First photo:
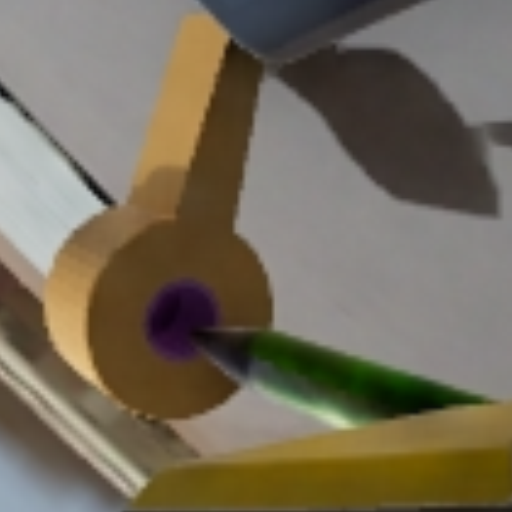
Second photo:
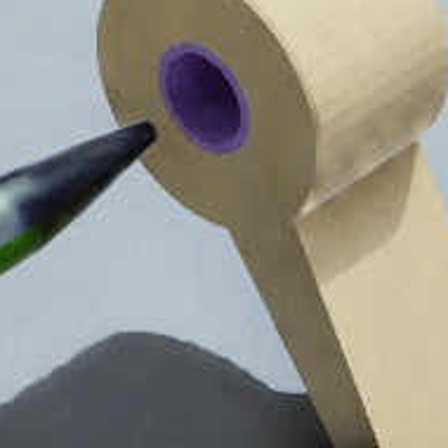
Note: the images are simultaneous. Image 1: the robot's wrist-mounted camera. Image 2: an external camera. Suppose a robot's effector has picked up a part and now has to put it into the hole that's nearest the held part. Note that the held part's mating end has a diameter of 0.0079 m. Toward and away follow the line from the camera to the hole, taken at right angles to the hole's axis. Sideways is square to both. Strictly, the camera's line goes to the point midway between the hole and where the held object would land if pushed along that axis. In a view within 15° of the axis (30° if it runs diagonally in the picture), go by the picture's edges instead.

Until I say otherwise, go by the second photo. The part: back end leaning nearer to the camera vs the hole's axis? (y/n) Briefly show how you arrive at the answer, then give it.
If it were straight, the part would be seen about 53° from end-on
It's seen about 59° from end-on
Its back end leans 59 - 53 = 6° further from the camera, so its leading end points nearer to the camera
Answer: no
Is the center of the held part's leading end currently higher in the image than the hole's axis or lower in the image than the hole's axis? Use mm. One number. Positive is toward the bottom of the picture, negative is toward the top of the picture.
-0.1
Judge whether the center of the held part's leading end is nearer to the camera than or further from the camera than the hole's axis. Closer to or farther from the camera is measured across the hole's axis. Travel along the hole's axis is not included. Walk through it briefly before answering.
The second photo: leading end at (155, 127), hole at (202, 98)
The first photo: leading end at (193, 335), hole at (183, 321)
Let g be the gap along the axis, d the offset away from the second photo's camera, and s the offset downward in the second photo
s ≈ -0.1 mm
In the second photo it looks 6.3 mm out along the axis: 0.79 g + 0.61 d = 6.3
In the first photo it looks 1.3 mm across the axis (down is positive): -0.47 d - 0.88 s = 1.3
Solving: g = 10.0 mm, d = -2.6 mm
Answer: nearer
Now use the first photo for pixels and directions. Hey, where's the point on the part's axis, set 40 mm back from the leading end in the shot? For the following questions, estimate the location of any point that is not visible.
(352, 393)
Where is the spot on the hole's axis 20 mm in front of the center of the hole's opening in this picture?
(237, 347)
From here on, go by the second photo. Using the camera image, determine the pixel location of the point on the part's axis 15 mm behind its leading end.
(57, 189)
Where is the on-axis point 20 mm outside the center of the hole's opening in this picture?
(82, 172)
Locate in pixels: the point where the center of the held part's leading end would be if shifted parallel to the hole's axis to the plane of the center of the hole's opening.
(214, 91)
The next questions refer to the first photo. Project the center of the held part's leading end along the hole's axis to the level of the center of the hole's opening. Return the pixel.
(169, 322)
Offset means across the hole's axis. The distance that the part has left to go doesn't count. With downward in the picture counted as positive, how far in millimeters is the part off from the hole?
+1.3 mm
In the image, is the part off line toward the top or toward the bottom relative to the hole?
Toward the bottom
